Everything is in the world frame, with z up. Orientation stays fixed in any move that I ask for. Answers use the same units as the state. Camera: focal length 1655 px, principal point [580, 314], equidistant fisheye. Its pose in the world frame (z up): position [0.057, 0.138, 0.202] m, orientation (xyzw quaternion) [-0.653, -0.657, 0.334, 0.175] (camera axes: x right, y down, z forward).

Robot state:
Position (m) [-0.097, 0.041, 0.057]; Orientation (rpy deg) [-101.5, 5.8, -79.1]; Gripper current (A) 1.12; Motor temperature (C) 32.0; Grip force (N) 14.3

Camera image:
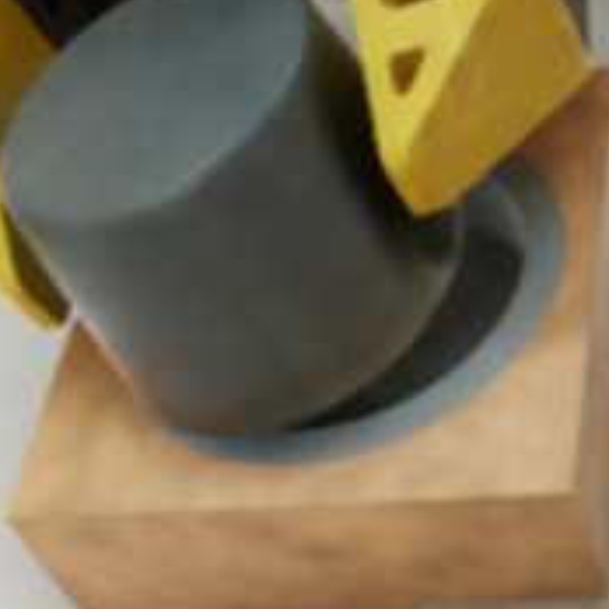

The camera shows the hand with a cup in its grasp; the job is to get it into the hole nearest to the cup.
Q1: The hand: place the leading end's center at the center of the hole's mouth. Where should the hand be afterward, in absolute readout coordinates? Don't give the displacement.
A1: [-0.101, 0.047, 0.052]
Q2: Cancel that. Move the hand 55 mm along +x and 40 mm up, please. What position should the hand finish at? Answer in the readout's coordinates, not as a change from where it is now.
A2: [-0.042, 0.041, 0.097]
